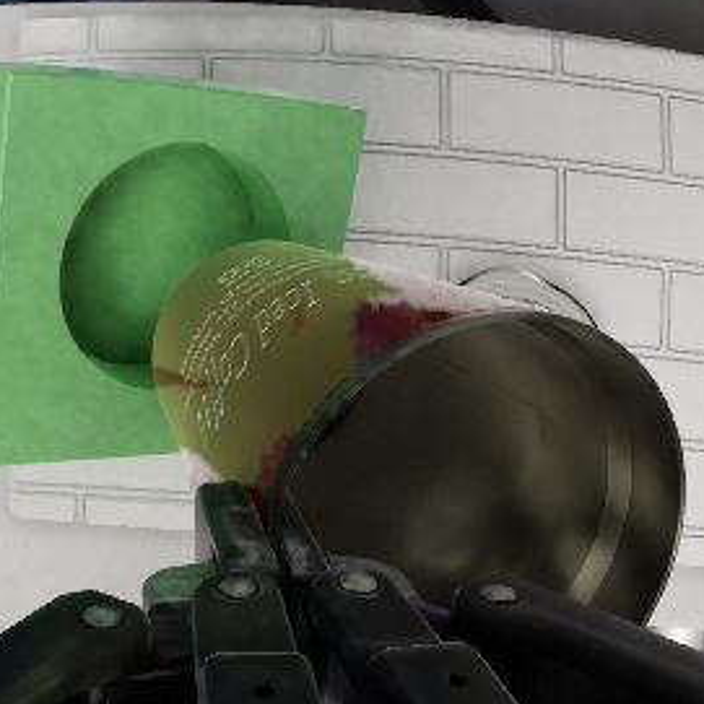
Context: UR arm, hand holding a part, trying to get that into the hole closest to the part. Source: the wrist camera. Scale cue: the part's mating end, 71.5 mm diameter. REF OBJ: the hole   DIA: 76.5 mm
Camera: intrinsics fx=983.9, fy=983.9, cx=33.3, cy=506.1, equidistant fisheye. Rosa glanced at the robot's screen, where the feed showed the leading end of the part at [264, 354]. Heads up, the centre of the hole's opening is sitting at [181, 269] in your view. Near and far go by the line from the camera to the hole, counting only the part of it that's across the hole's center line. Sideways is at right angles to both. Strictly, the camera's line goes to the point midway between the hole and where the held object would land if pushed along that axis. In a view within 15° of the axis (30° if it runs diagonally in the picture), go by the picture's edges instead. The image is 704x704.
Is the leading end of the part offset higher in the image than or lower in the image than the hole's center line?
Lower
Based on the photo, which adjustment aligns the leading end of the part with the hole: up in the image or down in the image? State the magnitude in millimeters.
Up, 7.6 mm
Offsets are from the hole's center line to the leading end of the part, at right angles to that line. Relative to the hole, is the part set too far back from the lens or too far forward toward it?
Too far back from the lens, 30.6 mm.
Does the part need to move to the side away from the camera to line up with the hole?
No
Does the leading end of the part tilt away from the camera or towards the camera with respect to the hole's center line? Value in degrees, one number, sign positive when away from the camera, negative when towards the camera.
17
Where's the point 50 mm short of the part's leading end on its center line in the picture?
[319, 402]
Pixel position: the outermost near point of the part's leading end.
[171, 292]
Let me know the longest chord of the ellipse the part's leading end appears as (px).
227 px
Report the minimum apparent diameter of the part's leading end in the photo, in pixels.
212 px
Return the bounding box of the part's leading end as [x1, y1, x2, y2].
[151, 240, 370, 461]
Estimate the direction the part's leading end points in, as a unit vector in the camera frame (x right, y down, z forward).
[-0.07, -0.39, 0.92]
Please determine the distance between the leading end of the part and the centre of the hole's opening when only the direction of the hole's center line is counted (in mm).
15.7 mm
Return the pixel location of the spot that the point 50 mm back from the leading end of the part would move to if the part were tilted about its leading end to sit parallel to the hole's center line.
[362, 423]
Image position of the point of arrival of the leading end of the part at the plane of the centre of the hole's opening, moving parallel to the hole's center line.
[237, 336]
